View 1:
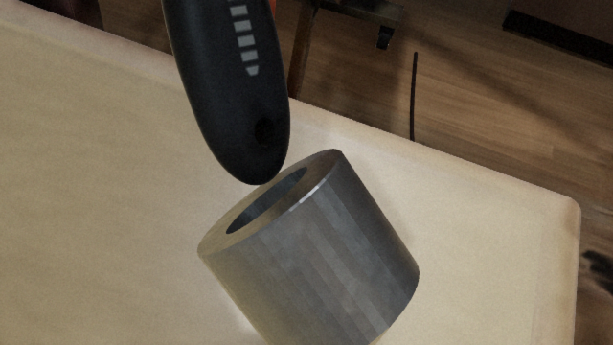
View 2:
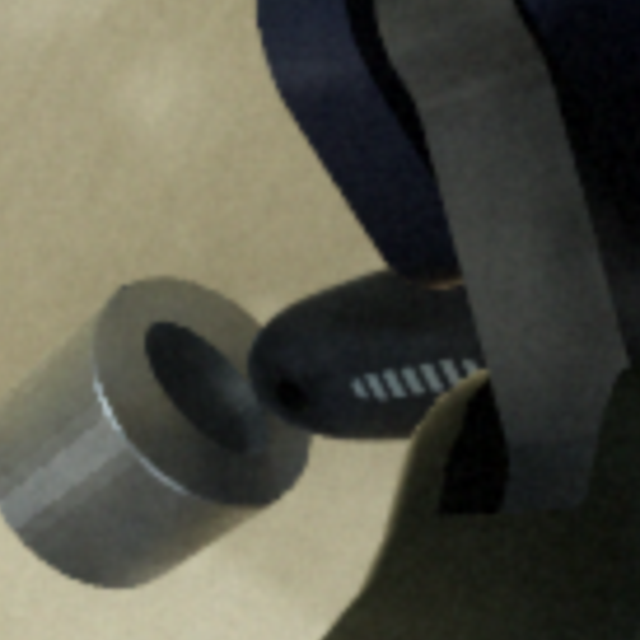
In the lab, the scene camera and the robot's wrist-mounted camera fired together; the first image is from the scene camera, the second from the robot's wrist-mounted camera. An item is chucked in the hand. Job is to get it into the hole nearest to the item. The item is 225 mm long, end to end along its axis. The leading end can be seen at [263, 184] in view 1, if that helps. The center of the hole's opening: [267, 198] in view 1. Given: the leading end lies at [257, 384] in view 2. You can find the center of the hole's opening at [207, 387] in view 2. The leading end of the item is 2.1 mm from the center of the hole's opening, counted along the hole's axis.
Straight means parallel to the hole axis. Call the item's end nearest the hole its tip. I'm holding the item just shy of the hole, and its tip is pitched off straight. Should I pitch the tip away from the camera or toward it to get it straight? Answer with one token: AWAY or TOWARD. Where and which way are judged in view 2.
TOWARD
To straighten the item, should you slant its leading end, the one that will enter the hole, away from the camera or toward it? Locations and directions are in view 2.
toward
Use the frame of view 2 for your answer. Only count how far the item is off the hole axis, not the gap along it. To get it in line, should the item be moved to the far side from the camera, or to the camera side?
To the camera side, 8.1 mm.
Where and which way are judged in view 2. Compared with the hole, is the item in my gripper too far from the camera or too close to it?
It's too far from the camera.
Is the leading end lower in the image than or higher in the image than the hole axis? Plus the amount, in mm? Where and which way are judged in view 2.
lower, 4.8 mm
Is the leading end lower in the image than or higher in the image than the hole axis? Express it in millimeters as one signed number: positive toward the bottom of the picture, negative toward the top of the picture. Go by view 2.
4.8
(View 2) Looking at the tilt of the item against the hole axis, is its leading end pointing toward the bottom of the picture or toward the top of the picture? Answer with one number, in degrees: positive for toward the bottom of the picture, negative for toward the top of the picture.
-19
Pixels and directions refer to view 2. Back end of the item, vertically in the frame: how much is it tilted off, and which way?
19°, down
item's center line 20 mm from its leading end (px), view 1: [244, 112]
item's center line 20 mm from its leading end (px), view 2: [342, 367]
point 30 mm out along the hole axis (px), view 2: [317, 299]
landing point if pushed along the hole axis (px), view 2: [249, 389]
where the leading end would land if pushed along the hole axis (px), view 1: [267, 190]
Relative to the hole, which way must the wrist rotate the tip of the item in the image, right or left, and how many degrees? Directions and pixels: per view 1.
Right, 21 degrees
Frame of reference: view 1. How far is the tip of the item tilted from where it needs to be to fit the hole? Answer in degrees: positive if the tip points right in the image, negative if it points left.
-21°
